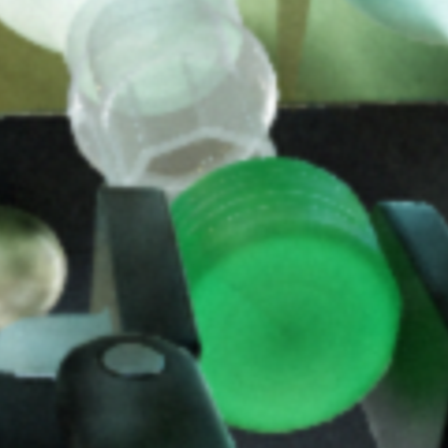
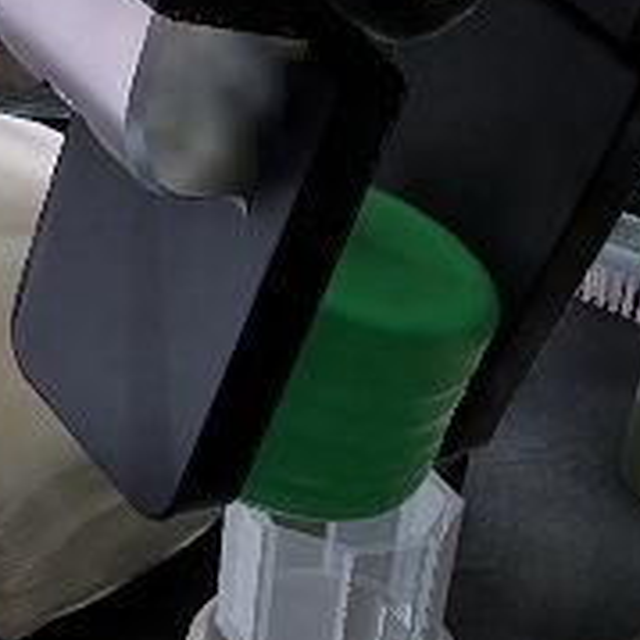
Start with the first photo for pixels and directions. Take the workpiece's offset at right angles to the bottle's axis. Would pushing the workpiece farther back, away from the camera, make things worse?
Yes
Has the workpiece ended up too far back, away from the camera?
Yes
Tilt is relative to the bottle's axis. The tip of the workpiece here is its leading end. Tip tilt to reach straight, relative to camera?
16° toward the camera.
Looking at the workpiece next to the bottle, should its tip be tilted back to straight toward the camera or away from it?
Its tip should be tilted back toward the camera.
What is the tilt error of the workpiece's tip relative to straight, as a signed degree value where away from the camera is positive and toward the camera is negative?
+16°
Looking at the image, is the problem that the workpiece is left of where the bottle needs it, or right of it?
It's right of it.
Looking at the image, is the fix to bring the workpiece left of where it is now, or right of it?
The fix is to bring it left.
